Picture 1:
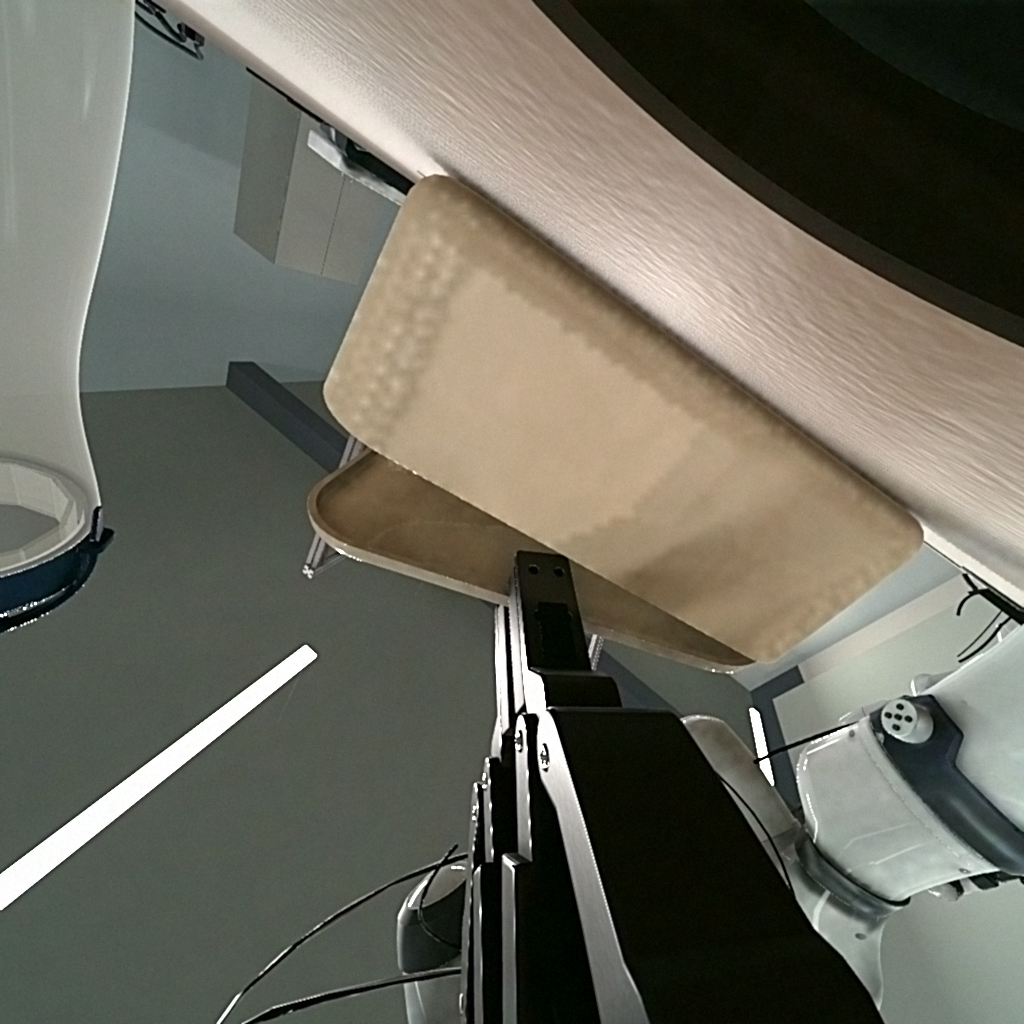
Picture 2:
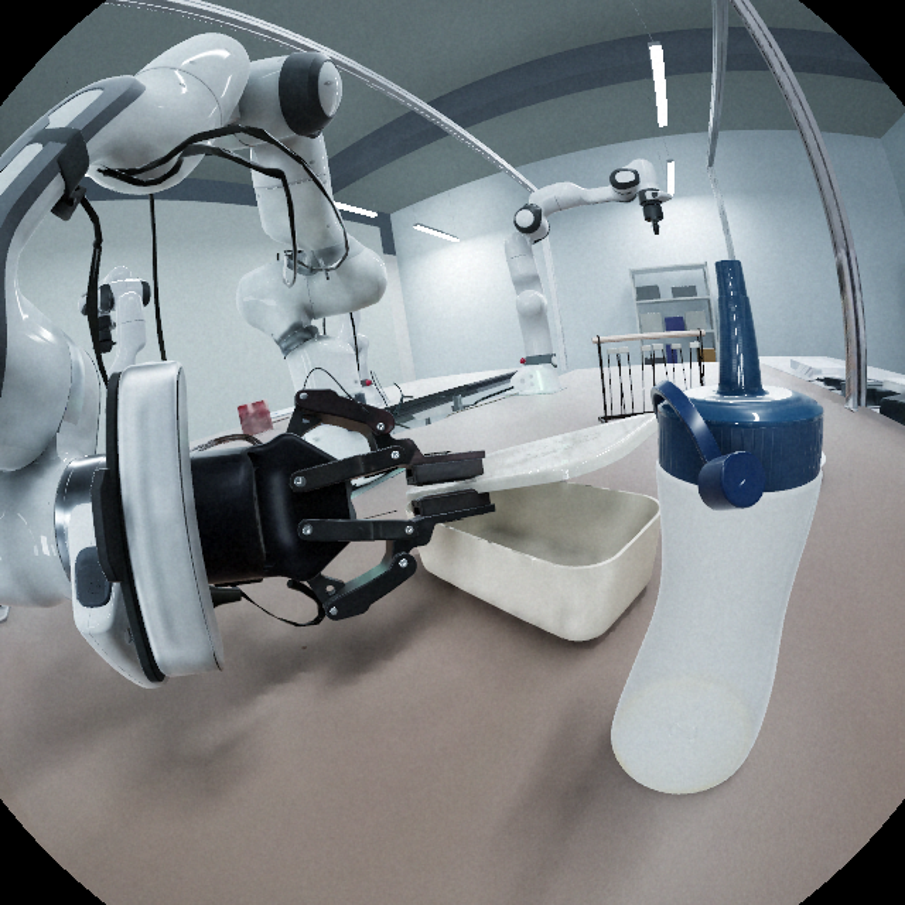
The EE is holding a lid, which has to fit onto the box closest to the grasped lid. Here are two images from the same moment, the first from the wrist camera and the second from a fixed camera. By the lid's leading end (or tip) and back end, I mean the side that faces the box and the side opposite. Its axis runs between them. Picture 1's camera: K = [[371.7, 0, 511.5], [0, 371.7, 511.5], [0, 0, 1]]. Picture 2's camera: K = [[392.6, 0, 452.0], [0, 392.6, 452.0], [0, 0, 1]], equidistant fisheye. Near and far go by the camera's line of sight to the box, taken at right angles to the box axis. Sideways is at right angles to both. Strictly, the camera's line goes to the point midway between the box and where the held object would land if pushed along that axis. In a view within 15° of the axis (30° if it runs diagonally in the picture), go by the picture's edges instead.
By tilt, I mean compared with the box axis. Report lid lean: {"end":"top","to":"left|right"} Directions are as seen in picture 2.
{"end":"top","to":"left"}
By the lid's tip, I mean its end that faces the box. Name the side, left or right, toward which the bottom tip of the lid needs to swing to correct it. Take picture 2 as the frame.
left
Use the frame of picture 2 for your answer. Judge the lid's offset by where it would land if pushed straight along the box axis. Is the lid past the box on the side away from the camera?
Yes
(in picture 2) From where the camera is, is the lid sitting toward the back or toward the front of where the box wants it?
back
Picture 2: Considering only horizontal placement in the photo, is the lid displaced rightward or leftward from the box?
It's displaced rightward.
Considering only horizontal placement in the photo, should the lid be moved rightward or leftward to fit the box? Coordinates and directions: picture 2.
It should be moved leftward.
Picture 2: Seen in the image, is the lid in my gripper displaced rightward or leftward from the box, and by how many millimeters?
Rightward, 4.6 mm
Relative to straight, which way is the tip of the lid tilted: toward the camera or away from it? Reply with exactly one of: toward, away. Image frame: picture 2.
toward
